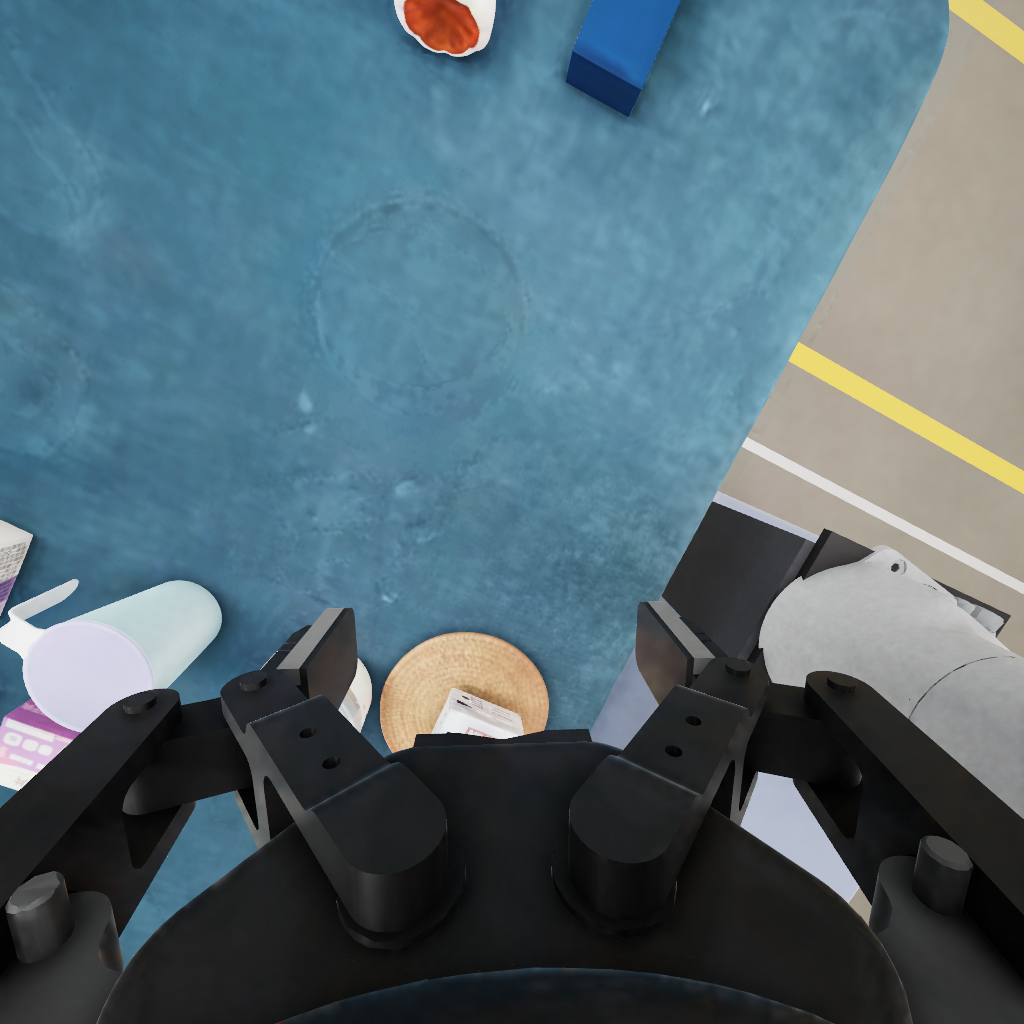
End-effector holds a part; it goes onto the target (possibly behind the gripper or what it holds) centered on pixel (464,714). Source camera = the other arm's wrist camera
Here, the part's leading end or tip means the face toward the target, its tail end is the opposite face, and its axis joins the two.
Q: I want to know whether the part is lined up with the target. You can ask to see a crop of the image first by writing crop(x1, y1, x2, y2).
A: crop(300, 530, 640, 870)
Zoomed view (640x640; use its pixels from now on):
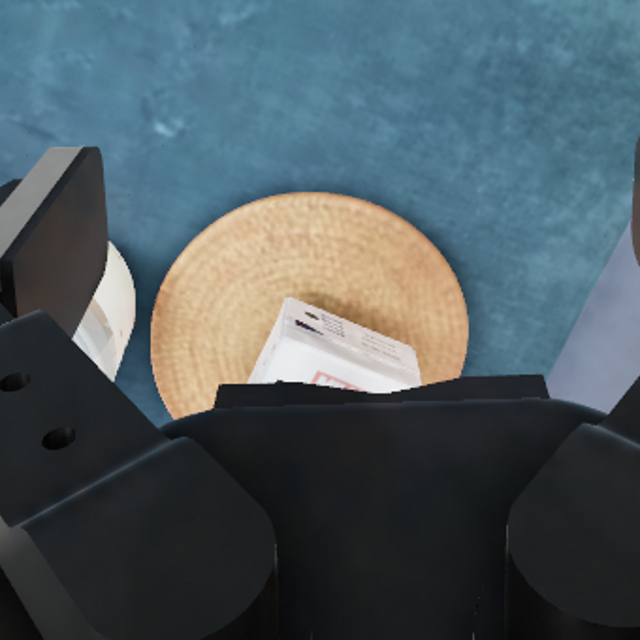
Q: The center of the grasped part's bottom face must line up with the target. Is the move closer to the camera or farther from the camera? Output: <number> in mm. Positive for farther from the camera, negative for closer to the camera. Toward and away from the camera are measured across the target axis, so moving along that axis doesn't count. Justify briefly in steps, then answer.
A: Leading end at x=302, y=422, target at x=309, y=346
Gap along the axis ≈ 24.7 mm
Pushed straight on, it lands at x=304, y=387
Its miss has a component of 41.4 px farther from the camera
Scale that way ≈ 1.82 px/mm
Offset = 41.4 / 1.82 = 22.7 mm
Answer: -22.7
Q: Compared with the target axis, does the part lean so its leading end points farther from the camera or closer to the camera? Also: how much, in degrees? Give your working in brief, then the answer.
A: Leading end at x=302, y=422
10 mm back along its center line: x=301, y=435
If it were straight, that would be at x=301, y=438
The difference has a component of 2.5 px closer to the camera
At about 1.92 px/mm, that's 2.5 / 1.92 = 1.3 mm
Its tail end leans asin(1.3 / 10) = 7° that way, so its leading end points farther from the camera
Answer: 7° farther
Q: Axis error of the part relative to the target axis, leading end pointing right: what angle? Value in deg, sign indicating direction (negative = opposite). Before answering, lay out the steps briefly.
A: Leading end at x=302, y=422
10 mm back along its center line: x=301, y=435
If it were straight, that would be at x=301, y=438
The difference has a component of 0.3 px right
At about 2.21 px/mm, that's 0.3 / 2.21 = 0.1 mm
Its tail end leans asin(0.1 / 10) = 1° that way, so its leading end points left
Answer: -1
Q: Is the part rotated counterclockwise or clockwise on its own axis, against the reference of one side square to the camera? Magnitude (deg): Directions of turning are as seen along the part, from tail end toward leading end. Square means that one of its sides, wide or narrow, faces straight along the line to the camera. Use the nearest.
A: 22° clockwise
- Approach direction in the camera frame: [-0.05, -0.21, 0.98]
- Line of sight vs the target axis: 35°
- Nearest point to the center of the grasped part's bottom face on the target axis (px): x=306, y=379
